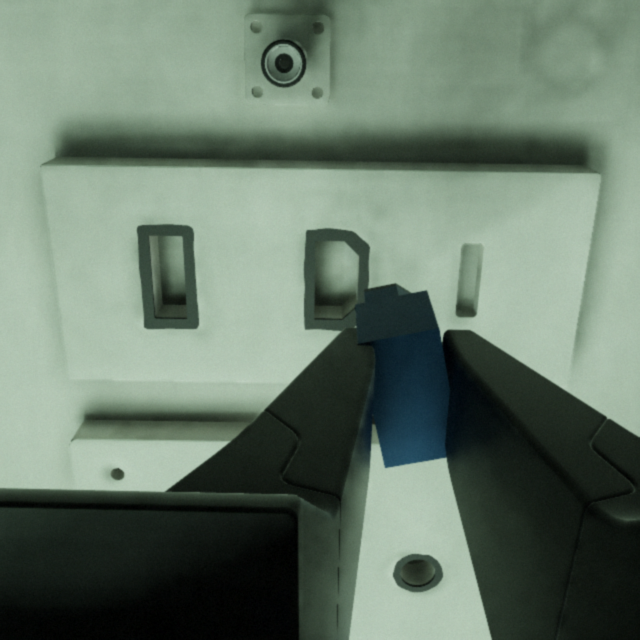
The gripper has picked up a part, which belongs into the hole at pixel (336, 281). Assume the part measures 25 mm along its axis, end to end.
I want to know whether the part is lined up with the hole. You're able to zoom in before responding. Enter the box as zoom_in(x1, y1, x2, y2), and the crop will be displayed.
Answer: zoom_in(220, 140, 510, 430)
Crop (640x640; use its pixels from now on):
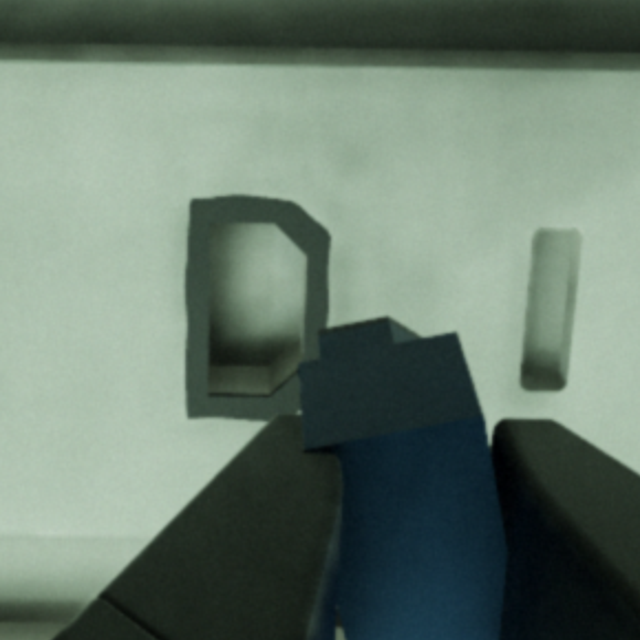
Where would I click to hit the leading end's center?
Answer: (392, 419)
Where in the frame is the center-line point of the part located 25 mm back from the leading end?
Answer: (420, 573)
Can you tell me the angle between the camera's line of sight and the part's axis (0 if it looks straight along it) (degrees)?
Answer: 24°
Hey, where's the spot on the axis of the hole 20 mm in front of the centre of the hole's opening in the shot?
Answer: (260, 387)
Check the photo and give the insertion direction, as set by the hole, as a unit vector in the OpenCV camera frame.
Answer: [0.01, -0.38, 0.93]
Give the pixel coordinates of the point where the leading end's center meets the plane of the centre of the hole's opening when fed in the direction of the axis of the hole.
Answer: (362, 292)
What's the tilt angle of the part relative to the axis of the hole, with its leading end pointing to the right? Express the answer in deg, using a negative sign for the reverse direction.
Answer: 1
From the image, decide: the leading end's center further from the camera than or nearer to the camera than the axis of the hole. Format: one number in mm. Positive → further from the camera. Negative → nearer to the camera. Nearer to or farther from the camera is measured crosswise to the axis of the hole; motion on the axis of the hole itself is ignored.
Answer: -0.4
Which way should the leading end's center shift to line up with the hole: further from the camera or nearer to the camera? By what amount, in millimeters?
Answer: Further, 0.4 mm
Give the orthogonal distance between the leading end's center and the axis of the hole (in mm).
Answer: 10.5 mm
